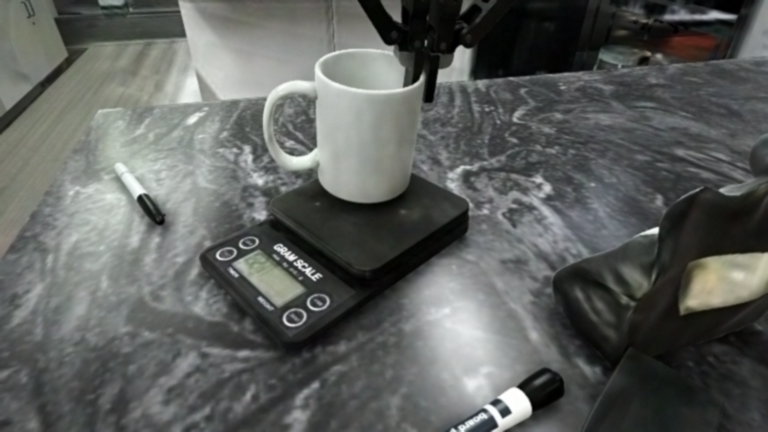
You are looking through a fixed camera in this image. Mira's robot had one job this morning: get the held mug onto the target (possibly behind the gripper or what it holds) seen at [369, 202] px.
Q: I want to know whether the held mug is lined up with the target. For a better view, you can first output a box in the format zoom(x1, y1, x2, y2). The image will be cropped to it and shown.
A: zoom(210, 0, 600, 390)
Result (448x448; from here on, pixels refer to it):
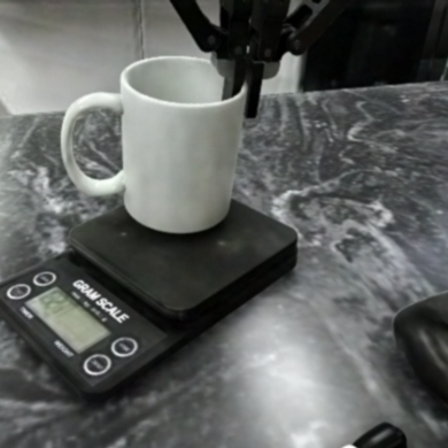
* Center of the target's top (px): (183, 232)
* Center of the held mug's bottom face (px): (177, 202)
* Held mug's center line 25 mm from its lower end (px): (178, 174)
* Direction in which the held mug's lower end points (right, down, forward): [-0.08, 0.77, 0.64]
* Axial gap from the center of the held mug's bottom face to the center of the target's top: 11 mm
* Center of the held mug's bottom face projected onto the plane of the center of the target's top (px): (177, 215)
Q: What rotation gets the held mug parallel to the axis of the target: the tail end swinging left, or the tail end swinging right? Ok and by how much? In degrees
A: 4 degrees left
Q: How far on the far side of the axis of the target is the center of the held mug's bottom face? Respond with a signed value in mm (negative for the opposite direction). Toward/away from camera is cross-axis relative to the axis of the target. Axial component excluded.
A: 25
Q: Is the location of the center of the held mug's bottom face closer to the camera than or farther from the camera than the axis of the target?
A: Farther
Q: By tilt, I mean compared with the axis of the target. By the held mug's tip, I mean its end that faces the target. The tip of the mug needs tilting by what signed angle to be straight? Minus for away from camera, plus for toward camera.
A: +5°
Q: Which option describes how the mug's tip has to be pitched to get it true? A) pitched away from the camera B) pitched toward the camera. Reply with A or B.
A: B
